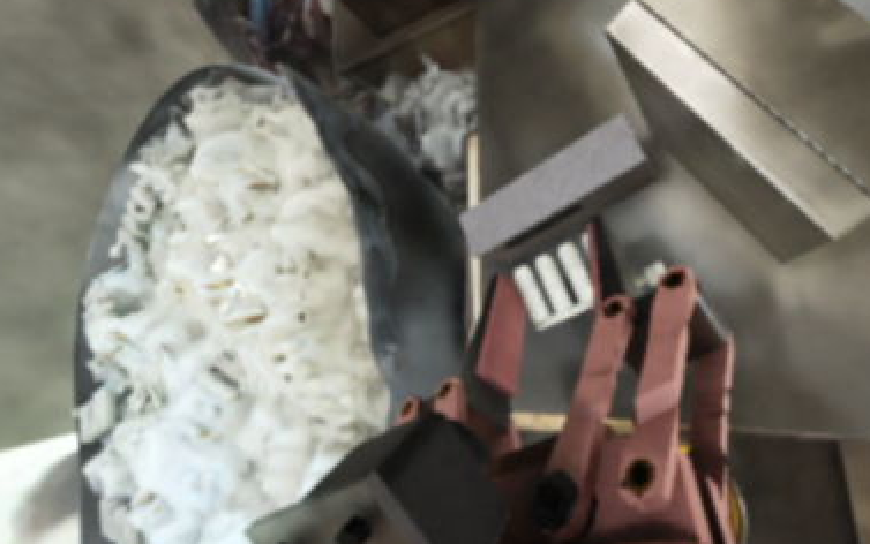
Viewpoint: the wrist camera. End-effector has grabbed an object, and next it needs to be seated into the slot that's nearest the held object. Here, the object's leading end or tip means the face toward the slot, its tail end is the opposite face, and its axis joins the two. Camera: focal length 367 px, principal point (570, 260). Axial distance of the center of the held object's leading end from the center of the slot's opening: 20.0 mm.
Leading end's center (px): (553, 251)
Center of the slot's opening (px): (542, 227)
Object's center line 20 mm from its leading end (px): (569, 289)
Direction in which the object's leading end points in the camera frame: [-0.40, -0.91, 0.15]
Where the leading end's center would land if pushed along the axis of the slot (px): (537, 214)
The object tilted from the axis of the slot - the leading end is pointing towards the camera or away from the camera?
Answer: Towards
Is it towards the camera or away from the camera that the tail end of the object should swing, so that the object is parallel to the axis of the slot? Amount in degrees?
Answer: 4° towards
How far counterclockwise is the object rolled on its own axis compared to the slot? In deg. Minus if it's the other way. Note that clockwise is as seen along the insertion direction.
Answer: 1
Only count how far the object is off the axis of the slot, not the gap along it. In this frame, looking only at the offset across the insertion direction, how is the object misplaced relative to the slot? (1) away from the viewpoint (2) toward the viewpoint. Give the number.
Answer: 2
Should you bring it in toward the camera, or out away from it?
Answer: Out away from it
